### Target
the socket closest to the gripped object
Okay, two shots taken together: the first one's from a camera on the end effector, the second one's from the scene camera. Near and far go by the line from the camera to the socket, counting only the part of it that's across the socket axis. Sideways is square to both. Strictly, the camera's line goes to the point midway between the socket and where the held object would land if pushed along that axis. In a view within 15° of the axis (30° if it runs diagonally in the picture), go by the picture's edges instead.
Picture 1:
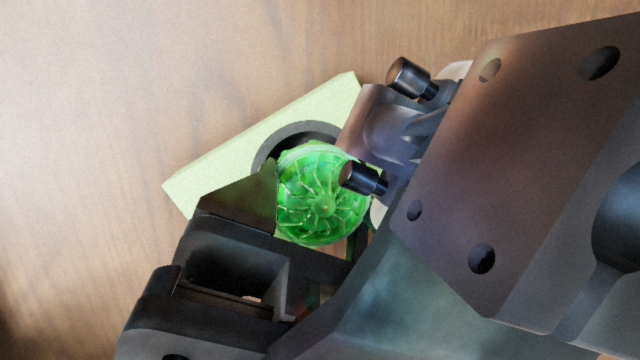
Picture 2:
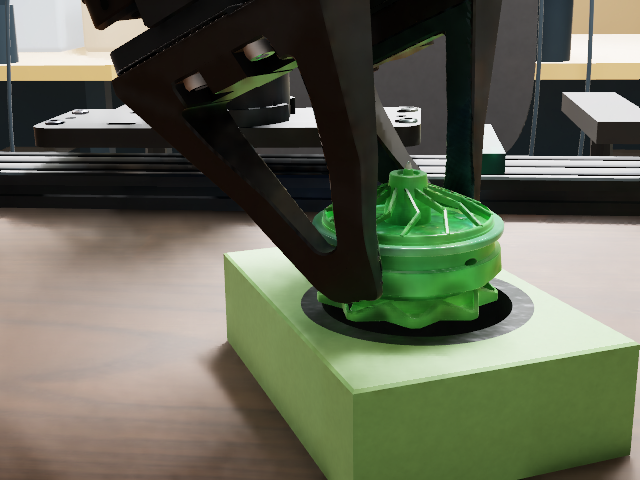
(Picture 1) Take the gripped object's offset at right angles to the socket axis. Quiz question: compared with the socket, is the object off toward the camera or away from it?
Away from it

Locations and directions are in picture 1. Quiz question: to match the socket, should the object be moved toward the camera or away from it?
Toward it

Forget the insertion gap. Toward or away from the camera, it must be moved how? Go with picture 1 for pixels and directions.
Toward the camera
